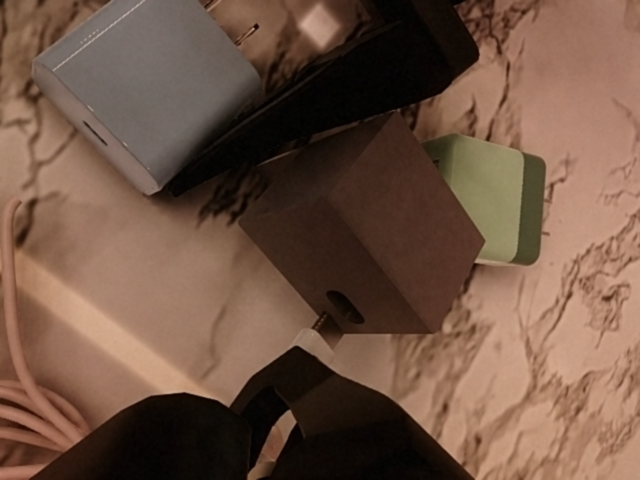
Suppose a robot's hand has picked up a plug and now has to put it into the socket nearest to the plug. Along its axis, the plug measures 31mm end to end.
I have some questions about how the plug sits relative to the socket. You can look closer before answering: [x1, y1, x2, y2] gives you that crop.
[270, 250, 400, 380]
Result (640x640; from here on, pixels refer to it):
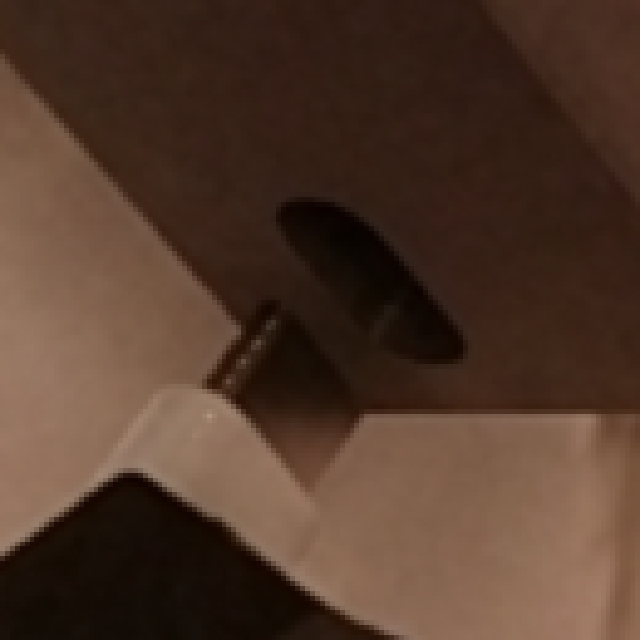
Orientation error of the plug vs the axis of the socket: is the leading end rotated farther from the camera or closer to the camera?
Farther
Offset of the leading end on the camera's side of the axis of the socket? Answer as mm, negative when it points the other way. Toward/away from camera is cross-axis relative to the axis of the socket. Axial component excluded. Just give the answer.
-8
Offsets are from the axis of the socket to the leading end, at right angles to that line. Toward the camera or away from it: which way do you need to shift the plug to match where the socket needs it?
Toward
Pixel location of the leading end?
[313, 358]
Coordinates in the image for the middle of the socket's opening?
[370, 283]
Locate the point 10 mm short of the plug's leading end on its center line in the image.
[212, 504]
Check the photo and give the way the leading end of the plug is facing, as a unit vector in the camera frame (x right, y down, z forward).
[0.50, -0.62, 0.61]
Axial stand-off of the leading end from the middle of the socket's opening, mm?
1 mm
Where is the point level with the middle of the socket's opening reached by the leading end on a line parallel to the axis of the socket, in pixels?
[327, 337]
